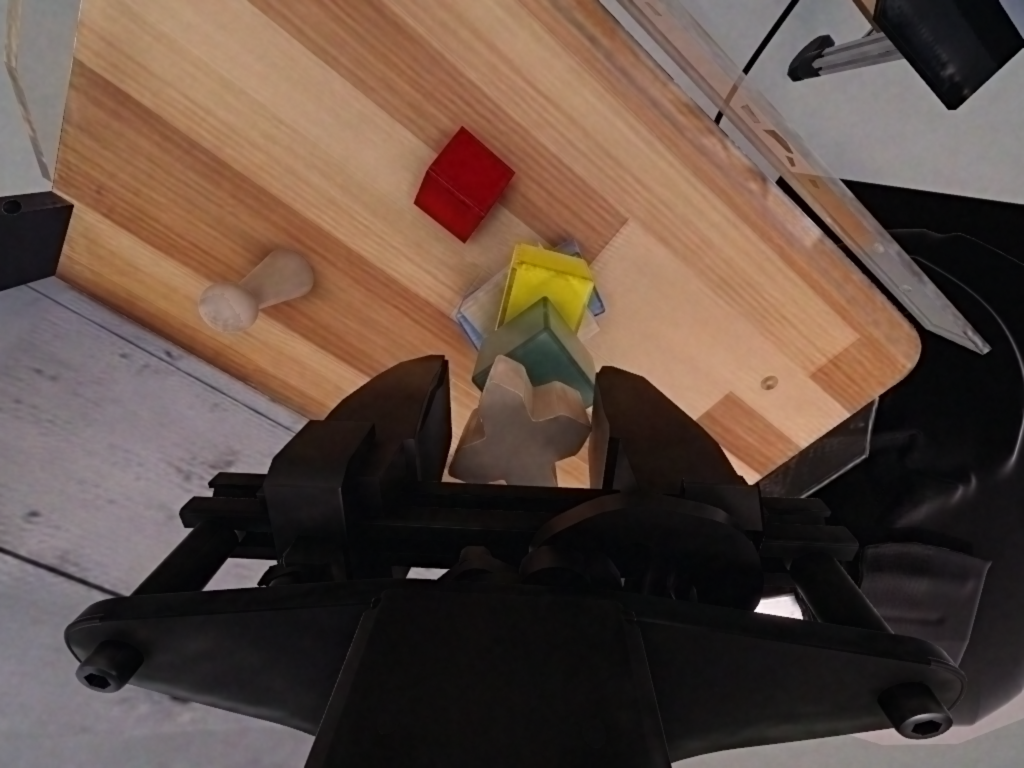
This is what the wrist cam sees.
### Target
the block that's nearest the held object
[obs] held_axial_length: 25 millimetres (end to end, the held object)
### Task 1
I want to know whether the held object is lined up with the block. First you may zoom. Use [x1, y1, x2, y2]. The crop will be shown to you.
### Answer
[330, 300, 620, 590]
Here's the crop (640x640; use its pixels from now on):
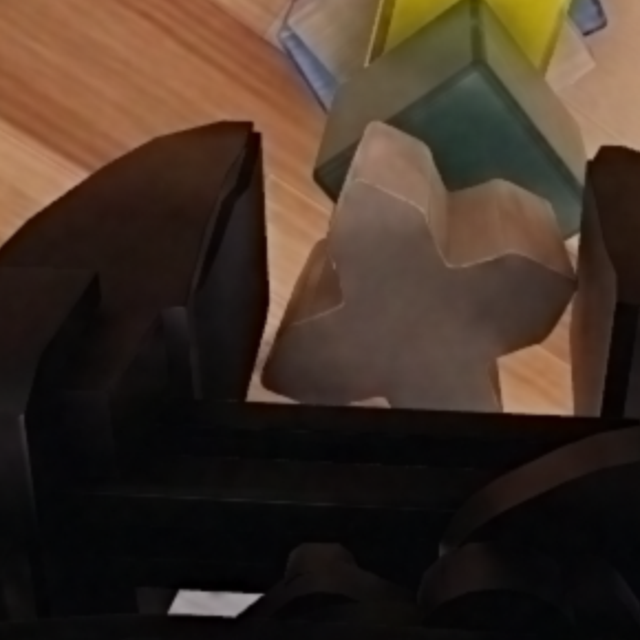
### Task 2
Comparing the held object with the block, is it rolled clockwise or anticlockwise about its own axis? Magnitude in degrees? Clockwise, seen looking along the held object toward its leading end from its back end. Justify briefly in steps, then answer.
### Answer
Across its leading end, its midline runs from (330, 206) to (510, 286)
Matched to the block, that would run from (360, 169) to (480, 319)
So it's rolled about 28° anticlockwise
Answer: Anticlockwise, 28°
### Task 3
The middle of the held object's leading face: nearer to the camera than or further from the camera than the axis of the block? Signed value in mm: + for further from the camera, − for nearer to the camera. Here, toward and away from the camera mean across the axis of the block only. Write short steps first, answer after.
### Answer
Leading end at (421, 246), block at (457, 200)
Gap along the axis ≈ 13.1 mm
Pushed straight on, it lands at (423, 193)
Its miss has a component of 7.5 px nearer to the camera
Scale that way ≈ 6.35 px/mm
Offset = 7.5 / 6.35 = 1.2 mm
Answer: -1.2
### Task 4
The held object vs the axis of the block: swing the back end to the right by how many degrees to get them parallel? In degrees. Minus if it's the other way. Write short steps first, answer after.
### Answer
Leading end at (421, 246)
20 mm back along its center line: (417, 313)
If it were straight, that would be at (417, 350)
The difference has a component of 0.4 px to the right
At about 9.56 px/mm, that's 0.4 / 9.56 = 0.0 mm
Its back end leans asin(0.0 / 20) = 0° that way
Answer: 0
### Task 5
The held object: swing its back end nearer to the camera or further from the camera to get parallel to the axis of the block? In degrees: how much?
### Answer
Further, 13°
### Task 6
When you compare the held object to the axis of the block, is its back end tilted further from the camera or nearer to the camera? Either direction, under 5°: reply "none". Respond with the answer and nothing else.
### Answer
Nearer
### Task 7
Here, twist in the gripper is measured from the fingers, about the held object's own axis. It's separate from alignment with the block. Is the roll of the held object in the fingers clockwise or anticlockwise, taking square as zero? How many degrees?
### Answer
Clockwise, 23°
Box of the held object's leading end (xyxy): [292, 116, 556, 366]
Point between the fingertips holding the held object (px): (421, 219)
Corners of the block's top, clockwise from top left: (306, 180), (481, 59), (607, 221), (437, 321)
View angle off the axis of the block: 31°
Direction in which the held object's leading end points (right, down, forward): [0.04, -0.29, 0.96]
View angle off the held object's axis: 20°
